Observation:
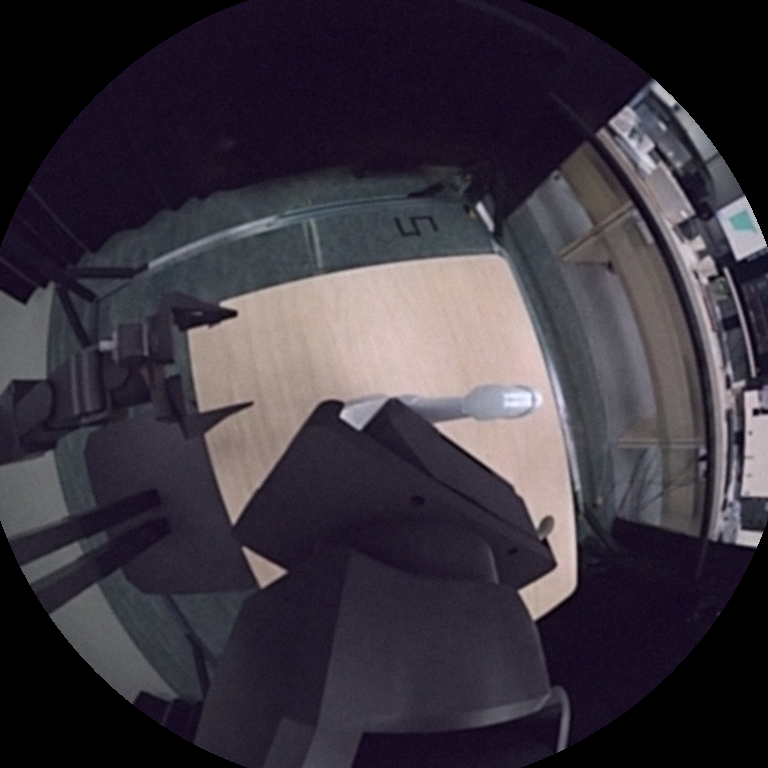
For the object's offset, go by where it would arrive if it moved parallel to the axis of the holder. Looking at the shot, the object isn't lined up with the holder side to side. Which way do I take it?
Right
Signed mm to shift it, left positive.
-2.6 mm
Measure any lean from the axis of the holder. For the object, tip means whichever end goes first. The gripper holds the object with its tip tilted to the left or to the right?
The tip is tilted to the left.
